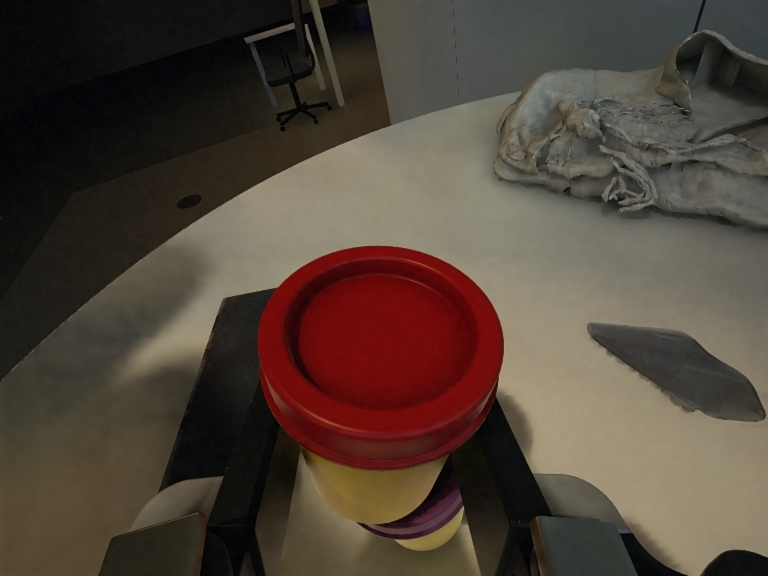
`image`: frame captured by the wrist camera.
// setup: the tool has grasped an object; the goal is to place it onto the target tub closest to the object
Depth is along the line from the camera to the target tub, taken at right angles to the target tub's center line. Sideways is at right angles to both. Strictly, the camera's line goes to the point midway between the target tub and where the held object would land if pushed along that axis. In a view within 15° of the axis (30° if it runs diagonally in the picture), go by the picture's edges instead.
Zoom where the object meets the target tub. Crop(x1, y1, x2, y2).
crop(160, 146, 590, 576)
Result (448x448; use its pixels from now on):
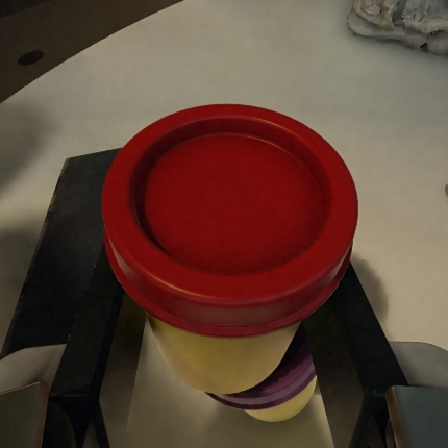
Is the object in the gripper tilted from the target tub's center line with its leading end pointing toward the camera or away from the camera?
Away
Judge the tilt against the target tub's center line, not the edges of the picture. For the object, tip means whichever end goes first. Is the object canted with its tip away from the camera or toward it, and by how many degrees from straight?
Tip away from the camera, 7°
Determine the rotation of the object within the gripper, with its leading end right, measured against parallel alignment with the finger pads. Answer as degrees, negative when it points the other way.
-1
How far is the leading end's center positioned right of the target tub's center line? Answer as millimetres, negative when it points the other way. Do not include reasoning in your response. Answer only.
-7.3
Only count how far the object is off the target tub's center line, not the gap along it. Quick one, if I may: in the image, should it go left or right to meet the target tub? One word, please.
right
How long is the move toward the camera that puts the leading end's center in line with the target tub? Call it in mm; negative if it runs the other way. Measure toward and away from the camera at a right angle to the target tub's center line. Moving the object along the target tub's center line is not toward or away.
-6.2
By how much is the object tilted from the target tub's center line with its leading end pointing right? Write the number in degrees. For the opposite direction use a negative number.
-12
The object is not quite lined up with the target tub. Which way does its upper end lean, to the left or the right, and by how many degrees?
To the right, 12°
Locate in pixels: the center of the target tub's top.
(247, 310)
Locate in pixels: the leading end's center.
(223, 318)
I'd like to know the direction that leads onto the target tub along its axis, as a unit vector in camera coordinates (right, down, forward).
[0.20, 0.71, 0.68]
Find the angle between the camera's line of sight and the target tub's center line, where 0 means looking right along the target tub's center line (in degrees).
25
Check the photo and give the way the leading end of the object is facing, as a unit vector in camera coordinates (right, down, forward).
[-0.04, 0.71, 0.70]
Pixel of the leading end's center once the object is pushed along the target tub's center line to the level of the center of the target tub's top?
(234, 340)
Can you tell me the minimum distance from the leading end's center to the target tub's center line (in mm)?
9.6
